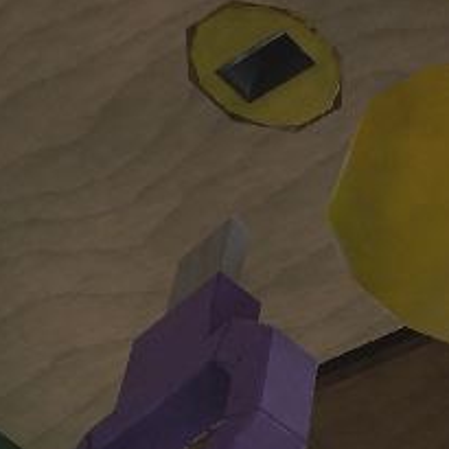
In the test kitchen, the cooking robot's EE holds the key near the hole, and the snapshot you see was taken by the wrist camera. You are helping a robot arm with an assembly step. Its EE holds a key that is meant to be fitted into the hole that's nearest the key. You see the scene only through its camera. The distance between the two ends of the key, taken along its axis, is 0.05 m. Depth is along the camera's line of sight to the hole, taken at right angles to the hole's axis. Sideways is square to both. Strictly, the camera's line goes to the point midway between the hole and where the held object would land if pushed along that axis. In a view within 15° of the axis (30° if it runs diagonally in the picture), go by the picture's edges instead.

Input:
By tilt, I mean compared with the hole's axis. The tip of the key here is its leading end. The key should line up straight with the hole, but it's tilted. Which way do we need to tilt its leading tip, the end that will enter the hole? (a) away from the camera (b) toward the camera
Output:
b
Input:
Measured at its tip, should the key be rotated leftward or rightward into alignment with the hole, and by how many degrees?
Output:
Rightward, 6°
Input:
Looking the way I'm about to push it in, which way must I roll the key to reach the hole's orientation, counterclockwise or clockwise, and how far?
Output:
Clockwise, 6°.
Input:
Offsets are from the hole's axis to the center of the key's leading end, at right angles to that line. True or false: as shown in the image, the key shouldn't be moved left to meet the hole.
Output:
False
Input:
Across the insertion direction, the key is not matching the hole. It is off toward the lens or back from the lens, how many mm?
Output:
Back from the lens, 7 mm.
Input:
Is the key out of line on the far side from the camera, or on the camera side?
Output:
On the far side from the camera, 7 mm.
